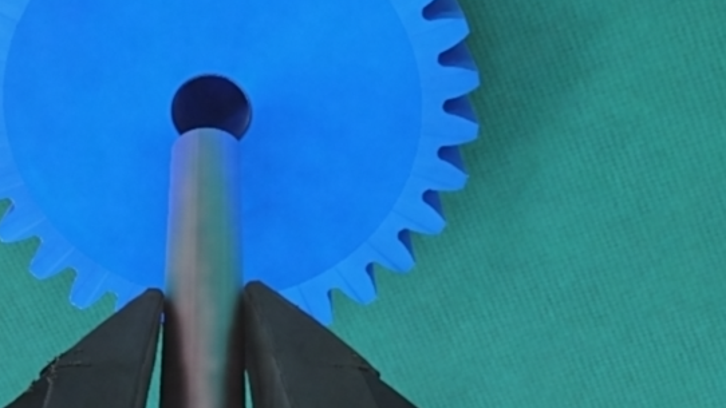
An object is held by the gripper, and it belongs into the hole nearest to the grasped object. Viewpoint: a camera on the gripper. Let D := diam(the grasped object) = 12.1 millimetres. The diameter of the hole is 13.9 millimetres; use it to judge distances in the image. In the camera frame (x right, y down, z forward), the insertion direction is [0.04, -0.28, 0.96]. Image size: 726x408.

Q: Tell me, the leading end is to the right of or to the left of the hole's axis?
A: Right
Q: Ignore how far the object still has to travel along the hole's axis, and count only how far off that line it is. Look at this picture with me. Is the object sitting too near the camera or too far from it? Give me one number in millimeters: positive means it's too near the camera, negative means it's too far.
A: -2.1 mm
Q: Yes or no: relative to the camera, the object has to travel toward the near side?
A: Yes
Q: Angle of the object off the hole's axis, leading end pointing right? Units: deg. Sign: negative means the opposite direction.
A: -9
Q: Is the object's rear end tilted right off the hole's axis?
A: Yes
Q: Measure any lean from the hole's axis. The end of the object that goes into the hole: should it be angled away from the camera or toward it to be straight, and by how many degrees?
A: Away from the camera, 23°
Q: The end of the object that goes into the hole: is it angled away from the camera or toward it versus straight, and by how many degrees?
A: Toward the camera, 23°
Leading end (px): [206, 151]
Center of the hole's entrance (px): [211, 112]
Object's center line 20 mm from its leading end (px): [205, 243]
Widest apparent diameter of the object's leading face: 70 px
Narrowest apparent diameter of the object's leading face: 48 px
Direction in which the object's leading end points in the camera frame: [-0.03, -0.65, 0.76]
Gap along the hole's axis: 12.9 mm
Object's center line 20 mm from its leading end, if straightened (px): [194, 200]
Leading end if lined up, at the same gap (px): [204, 138]
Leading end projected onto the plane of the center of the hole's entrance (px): [213, 124]
